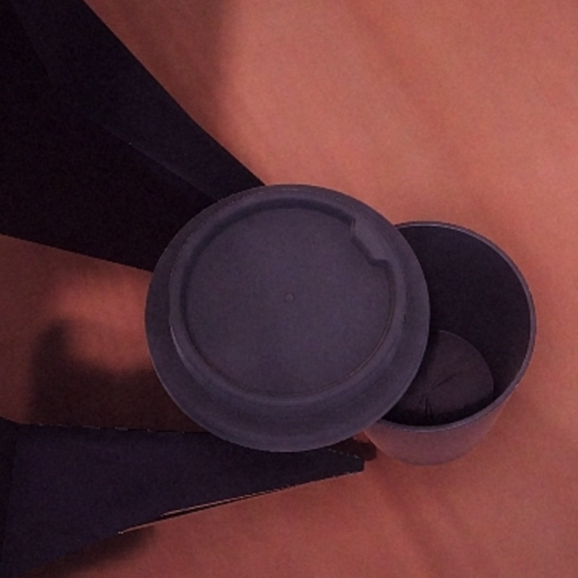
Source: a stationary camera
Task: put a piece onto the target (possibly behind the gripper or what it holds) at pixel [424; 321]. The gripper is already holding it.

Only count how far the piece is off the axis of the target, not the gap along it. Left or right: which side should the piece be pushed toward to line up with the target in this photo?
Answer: right

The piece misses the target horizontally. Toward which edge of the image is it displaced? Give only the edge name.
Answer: left

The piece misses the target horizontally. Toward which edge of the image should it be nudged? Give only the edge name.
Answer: right

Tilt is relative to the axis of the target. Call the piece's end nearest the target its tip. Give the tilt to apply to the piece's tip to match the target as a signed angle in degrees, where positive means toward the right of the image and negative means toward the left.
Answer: +5°

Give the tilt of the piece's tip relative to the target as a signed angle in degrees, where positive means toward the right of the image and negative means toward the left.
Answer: -5°

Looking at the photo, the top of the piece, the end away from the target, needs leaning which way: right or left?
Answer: left
